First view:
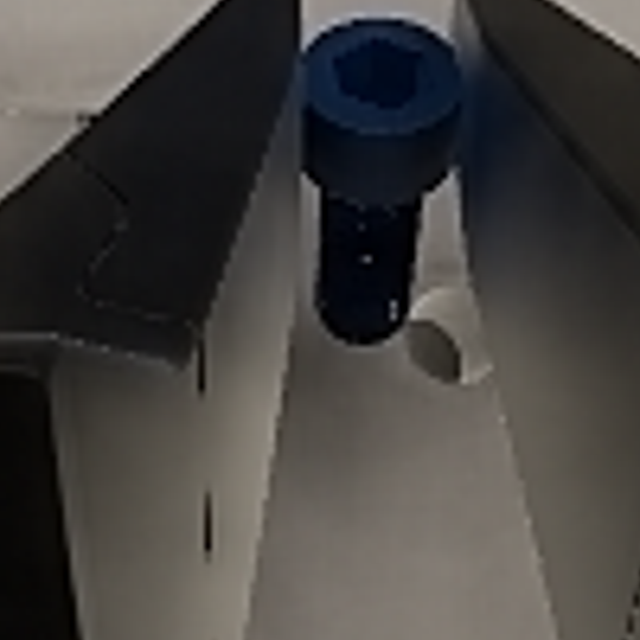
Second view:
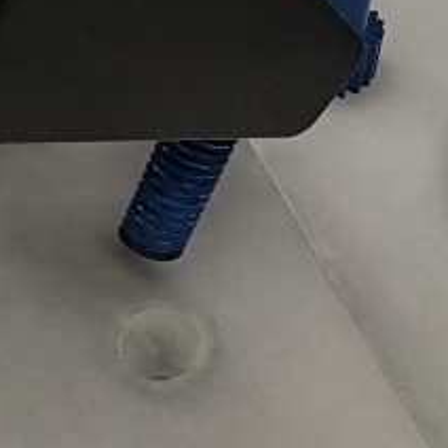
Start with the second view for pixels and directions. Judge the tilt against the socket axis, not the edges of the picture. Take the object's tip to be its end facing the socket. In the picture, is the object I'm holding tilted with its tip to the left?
Yes
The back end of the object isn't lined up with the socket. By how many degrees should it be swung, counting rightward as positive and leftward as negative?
-22°
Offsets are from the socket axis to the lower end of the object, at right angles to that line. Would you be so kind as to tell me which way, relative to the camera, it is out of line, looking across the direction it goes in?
Away from the camera
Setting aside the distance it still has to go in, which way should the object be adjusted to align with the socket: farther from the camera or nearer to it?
Nearer
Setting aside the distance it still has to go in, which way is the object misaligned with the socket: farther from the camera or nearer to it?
Farther
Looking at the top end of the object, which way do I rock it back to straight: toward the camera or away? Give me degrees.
Toward the camera, 13°
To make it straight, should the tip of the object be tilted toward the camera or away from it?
The tip should be tilted 13° away from the camera.
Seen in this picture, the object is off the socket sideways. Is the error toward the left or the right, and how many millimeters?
Toward the left, 0.8 mm
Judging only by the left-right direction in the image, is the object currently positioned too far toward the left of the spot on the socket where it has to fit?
Yes
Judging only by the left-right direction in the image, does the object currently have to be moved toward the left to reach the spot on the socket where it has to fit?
No
